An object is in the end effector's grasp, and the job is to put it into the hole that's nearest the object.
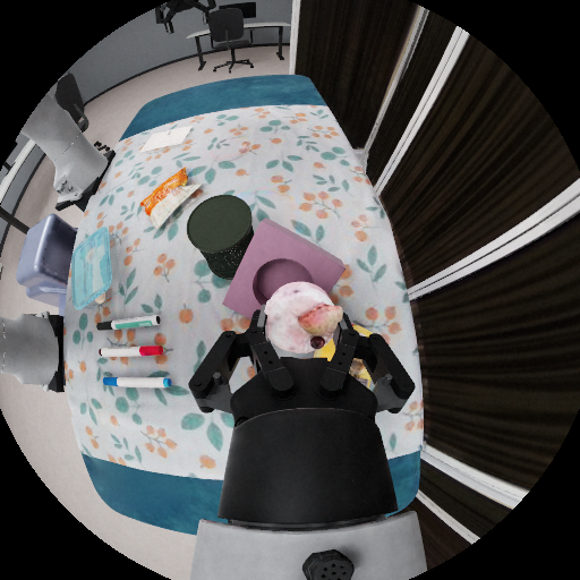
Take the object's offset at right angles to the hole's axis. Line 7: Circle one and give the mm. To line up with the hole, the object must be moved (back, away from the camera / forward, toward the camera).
Forward, toward the camera, 3.6 mm

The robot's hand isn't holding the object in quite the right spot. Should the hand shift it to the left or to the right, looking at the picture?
It should shift it to the left.

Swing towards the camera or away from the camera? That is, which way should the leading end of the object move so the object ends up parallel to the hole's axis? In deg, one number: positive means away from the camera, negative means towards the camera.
2.3

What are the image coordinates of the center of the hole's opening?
(283, 288)

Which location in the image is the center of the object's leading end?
(300, 309)

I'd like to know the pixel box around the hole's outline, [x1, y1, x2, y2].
[252, 258, 314, 314]

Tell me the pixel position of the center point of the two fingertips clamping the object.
(300, 315)

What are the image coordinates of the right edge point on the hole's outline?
(313, 292)

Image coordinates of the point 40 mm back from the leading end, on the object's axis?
(299, 336)

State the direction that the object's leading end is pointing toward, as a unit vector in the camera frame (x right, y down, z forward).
[0.05, -0.47, 0.88]

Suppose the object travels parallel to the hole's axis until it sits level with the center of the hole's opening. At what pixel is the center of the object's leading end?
(300, 293)
